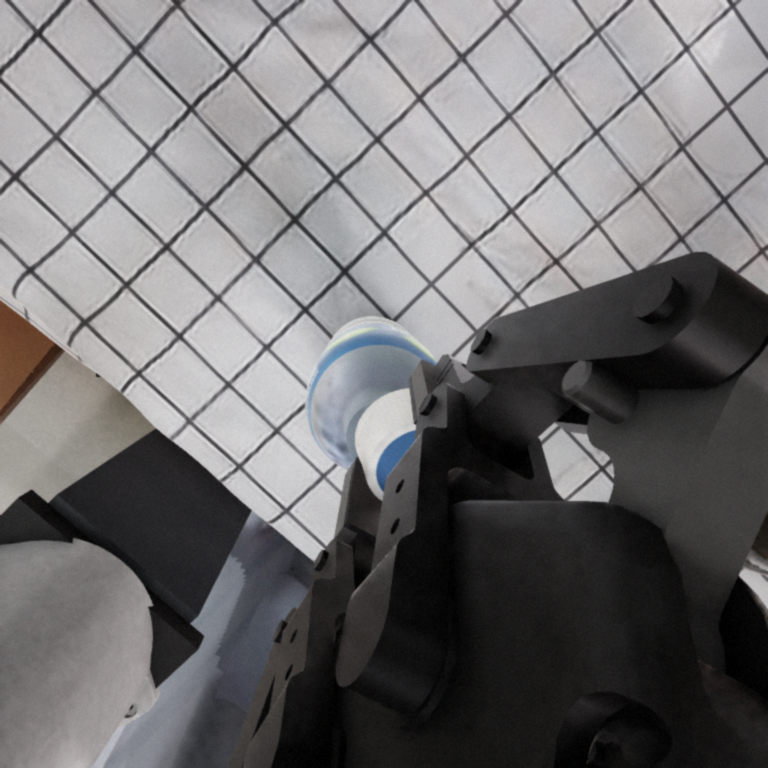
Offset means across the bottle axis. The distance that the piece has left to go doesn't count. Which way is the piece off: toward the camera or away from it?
Toward the camera, 5.6 mm.
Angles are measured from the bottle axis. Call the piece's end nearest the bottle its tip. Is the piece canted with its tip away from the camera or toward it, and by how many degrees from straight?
Tip toward the camera, 18°
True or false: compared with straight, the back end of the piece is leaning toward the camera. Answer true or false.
false
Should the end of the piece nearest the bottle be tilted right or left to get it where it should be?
right
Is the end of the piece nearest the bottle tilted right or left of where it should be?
left
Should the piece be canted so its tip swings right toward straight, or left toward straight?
Right
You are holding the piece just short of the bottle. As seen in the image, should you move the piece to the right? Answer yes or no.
No
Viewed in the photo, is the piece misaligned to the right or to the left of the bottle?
Right
